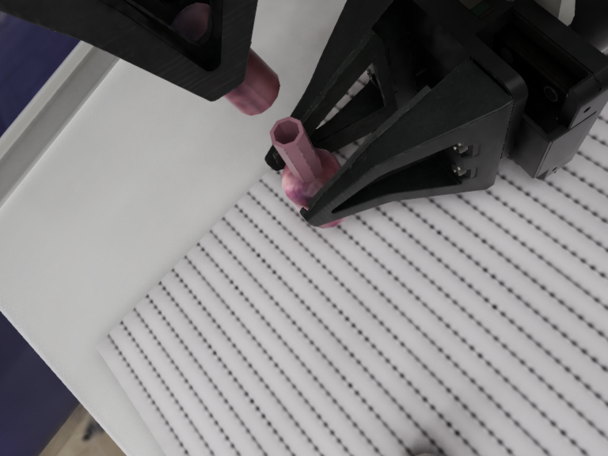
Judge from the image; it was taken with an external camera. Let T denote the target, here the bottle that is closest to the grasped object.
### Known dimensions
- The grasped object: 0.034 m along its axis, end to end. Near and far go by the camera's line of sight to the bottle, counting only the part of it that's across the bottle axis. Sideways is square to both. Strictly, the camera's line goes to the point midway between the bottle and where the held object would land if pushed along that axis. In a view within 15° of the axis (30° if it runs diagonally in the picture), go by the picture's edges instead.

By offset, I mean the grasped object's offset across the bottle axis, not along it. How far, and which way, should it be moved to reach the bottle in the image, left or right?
1.3 mm right
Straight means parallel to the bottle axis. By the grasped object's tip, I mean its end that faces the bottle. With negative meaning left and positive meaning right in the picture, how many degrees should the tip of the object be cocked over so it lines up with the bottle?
-11°
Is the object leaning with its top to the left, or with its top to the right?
Top to the left
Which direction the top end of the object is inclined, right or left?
It is inclined to the left.
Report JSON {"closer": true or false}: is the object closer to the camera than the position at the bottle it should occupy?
{"closer": false}
